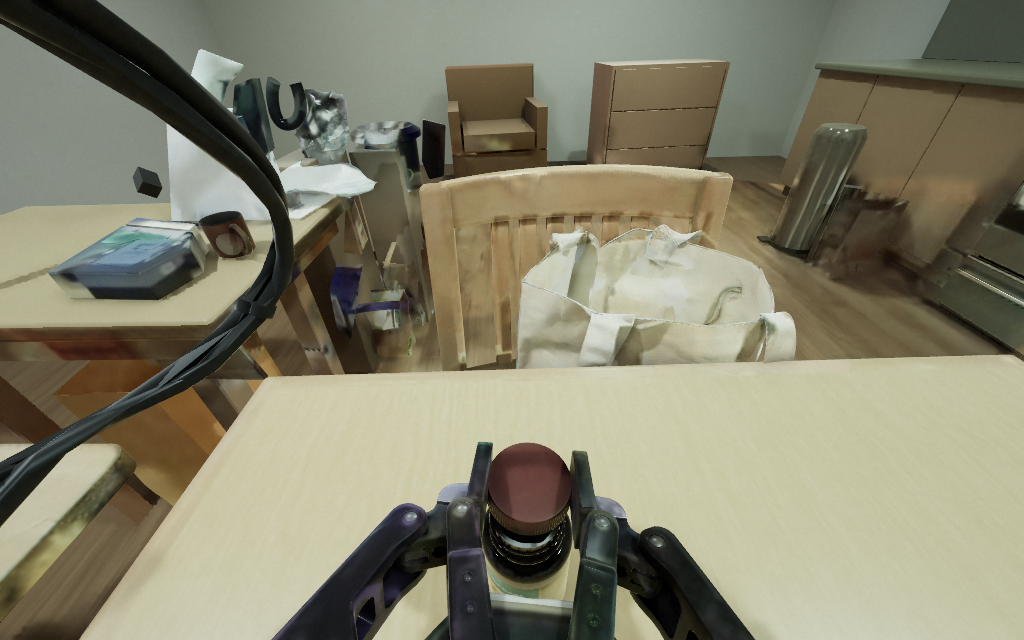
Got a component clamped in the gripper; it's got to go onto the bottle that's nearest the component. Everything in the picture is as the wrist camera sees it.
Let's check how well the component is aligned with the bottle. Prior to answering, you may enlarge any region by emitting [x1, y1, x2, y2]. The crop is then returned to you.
[440, 420, 610, 590]
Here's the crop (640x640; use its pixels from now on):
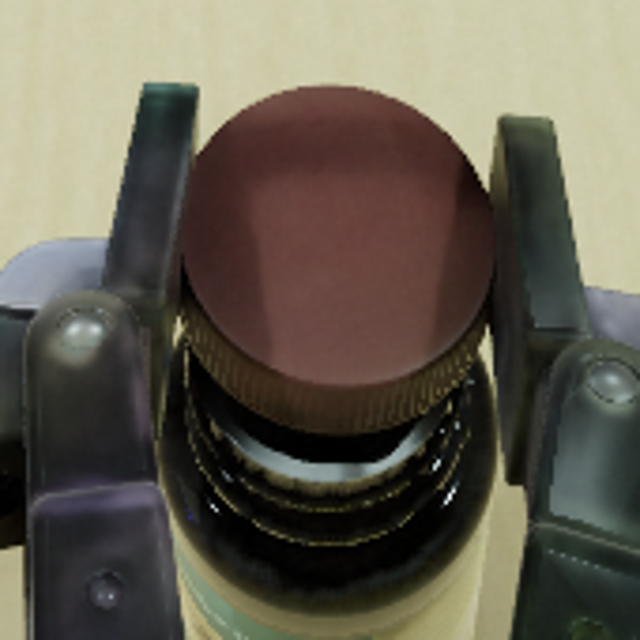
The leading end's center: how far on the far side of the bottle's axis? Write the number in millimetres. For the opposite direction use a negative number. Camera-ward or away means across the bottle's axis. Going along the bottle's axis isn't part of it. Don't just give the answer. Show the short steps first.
Leading end at (331, 265), bottle at (324, 332)
Gap along the axis ≈ 3.3 mm
Pushed straight on, it lands at (331, 278)
Its miss has a component of 53.8 px further from the camera
Scale that way ≈ 7.59 px/mm
Offset = 53.8 / 7.59 = 7.1 mm
=> +7.1
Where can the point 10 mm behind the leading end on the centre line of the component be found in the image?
(337, 224)
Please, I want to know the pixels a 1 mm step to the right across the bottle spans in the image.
7.9
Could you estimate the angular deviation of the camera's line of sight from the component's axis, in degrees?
28 degrees
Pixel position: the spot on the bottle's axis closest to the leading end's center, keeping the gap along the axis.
(324, 319)
